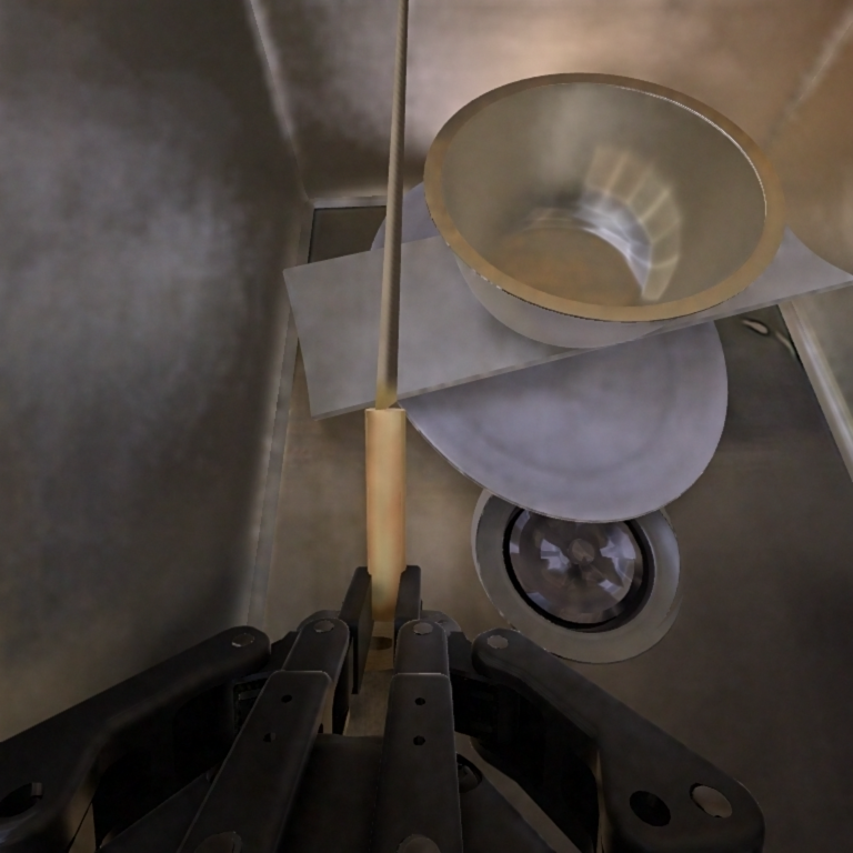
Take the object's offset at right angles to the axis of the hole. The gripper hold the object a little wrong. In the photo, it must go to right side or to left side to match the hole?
Left side

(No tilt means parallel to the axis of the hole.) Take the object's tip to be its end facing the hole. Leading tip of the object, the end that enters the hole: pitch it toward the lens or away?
Toward the lens

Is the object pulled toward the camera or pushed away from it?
pulled

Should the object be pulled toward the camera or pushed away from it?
pushed
